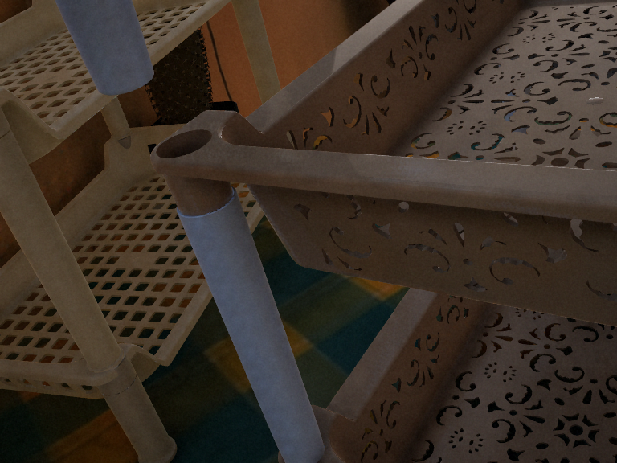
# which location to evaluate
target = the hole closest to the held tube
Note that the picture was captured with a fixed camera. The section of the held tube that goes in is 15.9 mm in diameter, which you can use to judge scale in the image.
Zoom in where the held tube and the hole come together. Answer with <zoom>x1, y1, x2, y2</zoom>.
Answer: <zoom>50, 0, 290, 240</zoom>
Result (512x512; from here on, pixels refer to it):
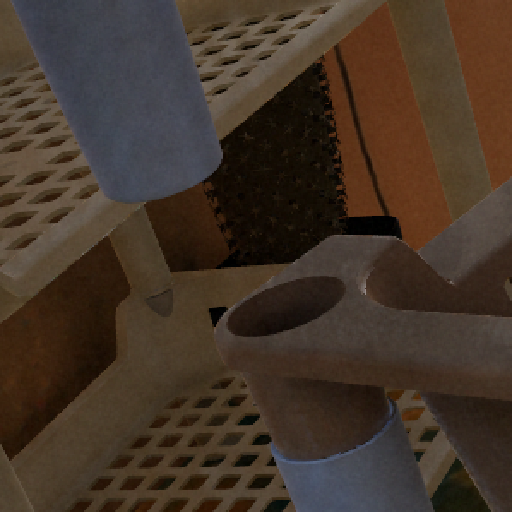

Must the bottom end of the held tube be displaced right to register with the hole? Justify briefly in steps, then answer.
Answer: Leading end at (163, 174), hole at (286, 306)
Gap along the axis ≈ 21.5 mm
Pushed straight in, it lands at (226, 329)
Its miss has a component of 64.3 px left
Scale that way ≈ 7.77 px/mm
Offset = 64.3 / 7.77 = 8.3 mm
Final answer: yes

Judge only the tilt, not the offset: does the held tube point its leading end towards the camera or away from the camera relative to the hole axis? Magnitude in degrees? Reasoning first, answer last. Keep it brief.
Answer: Leading end at (163, 174)
20 mm back along its center line: (99, 13)
If it were straight, that would be at (97, 10)
The difference has a component of 2.6 px towards the camera
At about 1.52 px/mm, that's 2.6 / 1.52 = 1.7 mm
Its top leans asin(1.7 / 20) = 5° that way, so its leading end points away from the camera
Final answer: 5 deg away

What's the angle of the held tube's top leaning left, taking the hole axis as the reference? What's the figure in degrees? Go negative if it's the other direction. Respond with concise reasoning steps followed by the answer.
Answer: Leading end at (163, 174)
20 mm back along its center line: (99, 13)
If it were straight, that would be at (97, 10)
The difference has a component of 1.8 px right
At about 8.94 px/mm, that's 1.8 / 8.94 = 0.2 mm
Its top leans asin(0.2 / 20) = 1° that way, so its leading end points left
Final answer: -1

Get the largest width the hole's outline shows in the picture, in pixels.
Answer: 127

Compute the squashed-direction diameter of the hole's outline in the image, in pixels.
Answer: 46

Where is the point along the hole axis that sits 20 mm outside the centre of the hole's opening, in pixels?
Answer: (232, 162)

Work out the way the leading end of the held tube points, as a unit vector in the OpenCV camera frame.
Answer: [0.20, 0.78, 0.59]

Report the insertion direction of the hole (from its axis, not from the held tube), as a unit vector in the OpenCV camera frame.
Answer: [0.24, 0.82, 0.53]
